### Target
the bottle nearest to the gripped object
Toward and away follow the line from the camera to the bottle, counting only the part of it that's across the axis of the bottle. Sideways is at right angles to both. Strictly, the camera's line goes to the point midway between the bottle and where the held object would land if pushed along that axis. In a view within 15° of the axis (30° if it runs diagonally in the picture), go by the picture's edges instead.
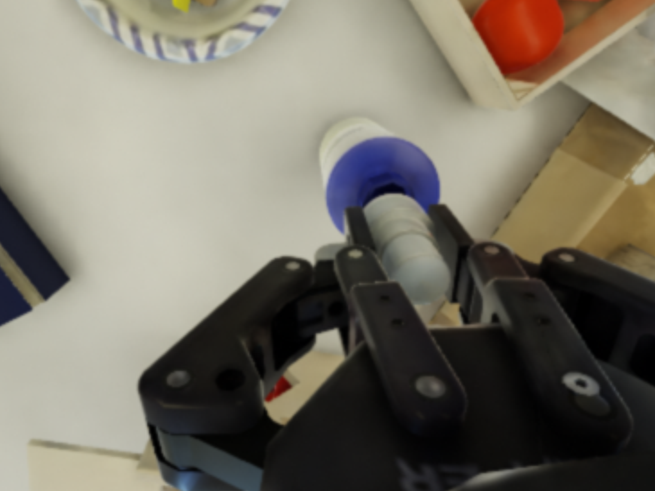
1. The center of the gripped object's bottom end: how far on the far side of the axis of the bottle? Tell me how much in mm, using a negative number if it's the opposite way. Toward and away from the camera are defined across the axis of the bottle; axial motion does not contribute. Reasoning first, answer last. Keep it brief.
Leading end at [391, 226], bottle at [389, 206]
Gap along the axis ≈ 5.3 mm
Pushed straight on, it lands at [388, 222]
Its miss has a component of 13.8 px further from the camera
Scale that way ≈ 2.33 px/mm
Offset = 13.8 / 2.33 = 5.9 mm
Final answer: 5.9
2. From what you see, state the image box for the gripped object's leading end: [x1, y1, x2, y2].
[356, 193, 425, 258]
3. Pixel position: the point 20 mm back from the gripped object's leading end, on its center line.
[401, 245]
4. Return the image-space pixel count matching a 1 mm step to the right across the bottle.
2.5
